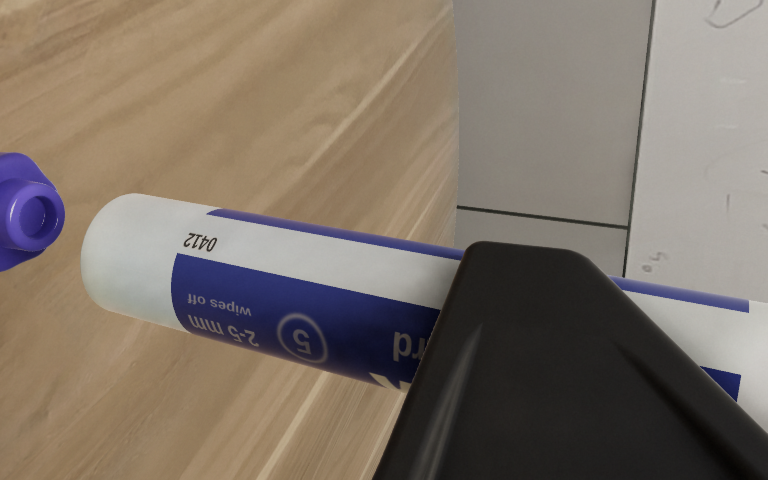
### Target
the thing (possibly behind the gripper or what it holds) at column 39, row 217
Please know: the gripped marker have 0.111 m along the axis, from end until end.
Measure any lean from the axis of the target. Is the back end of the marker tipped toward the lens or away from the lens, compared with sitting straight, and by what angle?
Toward the lens, 2°

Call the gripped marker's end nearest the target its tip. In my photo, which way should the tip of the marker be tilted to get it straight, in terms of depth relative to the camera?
Toward the camera

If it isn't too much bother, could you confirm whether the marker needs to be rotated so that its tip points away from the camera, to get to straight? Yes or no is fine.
No

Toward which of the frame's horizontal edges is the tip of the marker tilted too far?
Toward the top edge

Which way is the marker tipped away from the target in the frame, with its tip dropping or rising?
rising

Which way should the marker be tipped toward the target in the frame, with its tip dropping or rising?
dropping

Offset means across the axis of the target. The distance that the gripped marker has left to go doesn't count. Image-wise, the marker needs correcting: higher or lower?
Higher

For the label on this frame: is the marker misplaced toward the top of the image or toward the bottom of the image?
Bottom

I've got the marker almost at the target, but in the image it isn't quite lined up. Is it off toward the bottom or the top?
bottom
